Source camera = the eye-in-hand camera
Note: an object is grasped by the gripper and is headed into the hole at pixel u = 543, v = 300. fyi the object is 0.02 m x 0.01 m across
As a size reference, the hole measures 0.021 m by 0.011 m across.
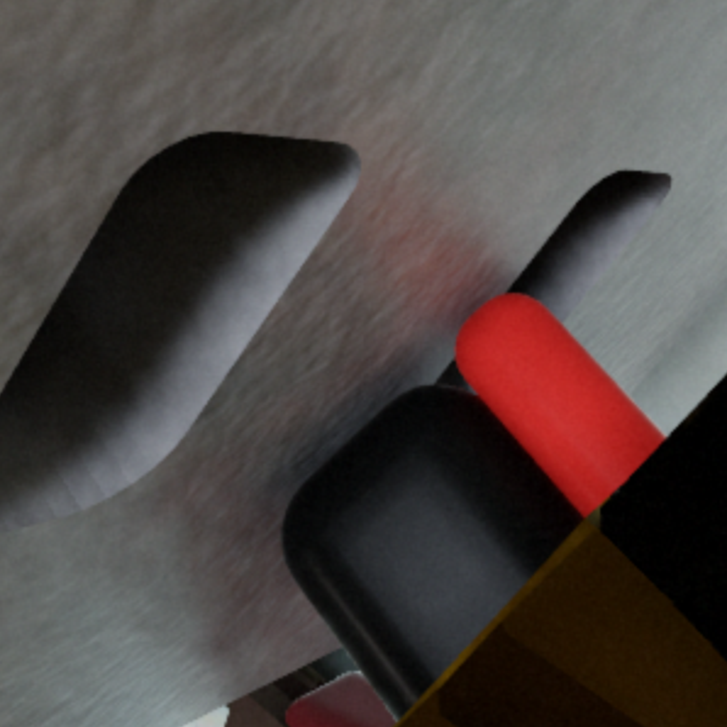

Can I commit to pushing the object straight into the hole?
No. Twist the object 24 degrees anticlockwise, as seen from its back end. Move the object 10 mm to the right and 4 mm further from the camera. Then slide it straight in.

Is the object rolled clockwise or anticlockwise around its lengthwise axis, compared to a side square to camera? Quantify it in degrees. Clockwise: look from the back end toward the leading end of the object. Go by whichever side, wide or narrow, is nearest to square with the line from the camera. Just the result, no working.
anticlockwise, 9 degrees

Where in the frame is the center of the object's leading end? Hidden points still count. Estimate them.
(402, 401)

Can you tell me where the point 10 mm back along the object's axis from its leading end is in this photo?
(515, 537)

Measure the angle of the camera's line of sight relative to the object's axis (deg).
72 degrees

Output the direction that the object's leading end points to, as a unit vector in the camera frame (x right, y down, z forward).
[-0.65, -0.68, 0.35]

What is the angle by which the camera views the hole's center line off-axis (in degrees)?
71 degrees

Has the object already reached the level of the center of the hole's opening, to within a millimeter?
yes

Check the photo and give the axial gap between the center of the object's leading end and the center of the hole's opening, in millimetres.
1 mm

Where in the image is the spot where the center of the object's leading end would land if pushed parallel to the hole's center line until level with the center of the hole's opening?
(397, 395)
